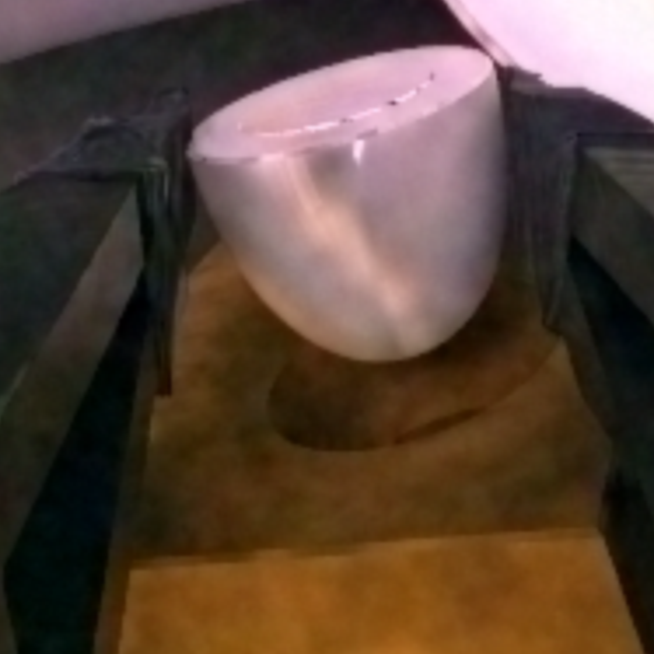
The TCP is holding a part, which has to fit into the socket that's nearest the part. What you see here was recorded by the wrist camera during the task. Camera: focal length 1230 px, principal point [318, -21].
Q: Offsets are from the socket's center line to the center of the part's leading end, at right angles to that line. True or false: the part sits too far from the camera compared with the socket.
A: False
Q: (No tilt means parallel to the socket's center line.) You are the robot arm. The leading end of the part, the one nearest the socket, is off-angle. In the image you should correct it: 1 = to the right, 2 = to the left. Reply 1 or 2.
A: 1
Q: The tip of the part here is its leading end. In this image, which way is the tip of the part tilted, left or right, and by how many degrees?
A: Left, 4 degrees
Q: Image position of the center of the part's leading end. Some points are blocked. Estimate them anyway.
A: [407, 345]
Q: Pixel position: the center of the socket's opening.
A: [412, 355]
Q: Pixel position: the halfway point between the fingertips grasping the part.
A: [345, 102]
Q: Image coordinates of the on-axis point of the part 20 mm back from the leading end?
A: [361, 185]
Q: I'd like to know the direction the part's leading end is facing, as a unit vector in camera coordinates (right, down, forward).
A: [0.27, 0.95, 0.14]
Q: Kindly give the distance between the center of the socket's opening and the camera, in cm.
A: 15.2 cm
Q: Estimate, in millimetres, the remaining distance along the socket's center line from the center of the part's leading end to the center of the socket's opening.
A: 2.1 mm
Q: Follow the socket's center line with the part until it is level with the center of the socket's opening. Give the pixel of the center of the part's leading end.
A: [413, 361]
